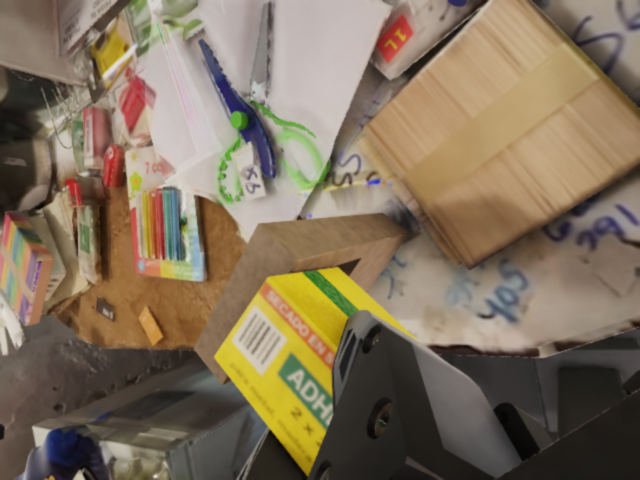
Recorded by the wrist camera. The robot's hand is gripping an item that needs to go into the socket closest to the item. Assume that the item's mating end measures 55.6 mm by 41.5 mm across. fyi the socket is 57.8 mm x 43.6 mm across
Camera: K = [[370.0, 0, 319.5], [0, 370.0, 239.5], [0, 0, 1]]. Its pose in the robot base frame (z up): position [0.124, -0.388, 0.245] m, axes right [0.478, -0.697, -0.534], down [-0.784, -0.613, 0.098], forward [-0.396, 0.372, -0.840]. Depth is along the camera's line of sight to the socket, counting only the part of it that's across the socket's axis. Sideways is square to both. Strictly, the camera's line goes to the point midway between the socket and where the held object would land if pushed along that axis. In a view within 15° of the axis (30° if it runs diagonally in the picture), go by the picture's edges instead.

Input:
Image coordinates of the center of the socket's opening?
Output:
(314, 297)
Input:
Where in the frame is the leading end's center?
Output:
(281, 305)
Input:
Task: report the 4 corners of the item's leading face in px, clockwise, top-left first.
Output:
(265, 274), (335, 265), (292, 327), (212, 357)
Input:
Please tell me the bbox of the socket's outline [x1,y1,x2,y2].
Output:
[259, 257, 361, 345]
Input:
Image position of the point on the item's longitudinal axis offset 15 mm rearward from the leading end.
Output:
(305, 330)
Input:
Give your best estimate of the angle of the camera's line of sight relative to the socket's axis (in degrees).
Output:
74
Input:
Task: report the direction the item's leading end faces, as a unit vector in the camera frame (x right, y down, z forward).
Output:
[-0.70, -0.60, 0.38]
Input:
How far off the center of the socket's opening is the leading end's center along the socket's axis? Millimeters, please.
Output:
1.0 mm
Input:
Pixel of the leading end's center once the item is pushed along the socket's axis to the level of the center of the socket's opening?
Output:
(279, 304)
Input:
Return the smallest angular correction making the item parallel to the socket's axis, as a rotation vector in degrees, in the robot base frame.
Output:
[1, 0, -1]
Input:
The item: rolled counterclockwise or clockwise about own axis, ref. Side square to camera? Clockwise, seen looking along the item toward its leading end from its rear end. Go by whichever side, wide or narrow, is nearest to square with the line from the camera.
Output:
Counterclockwise
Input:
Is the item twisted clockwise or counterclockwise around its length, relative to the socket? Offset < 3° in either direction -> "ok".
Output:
Clockwise
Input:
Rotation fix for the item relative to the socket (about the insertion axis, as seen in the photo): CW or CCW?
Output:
CCW
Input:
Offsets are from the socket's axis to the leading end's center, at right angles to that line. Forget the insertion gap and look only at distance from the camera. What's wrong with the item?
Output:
Too close to the camera.
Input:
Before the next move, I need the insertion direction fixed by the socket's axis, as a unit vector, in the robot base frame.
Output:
[0.00, 1.00, 0.00]
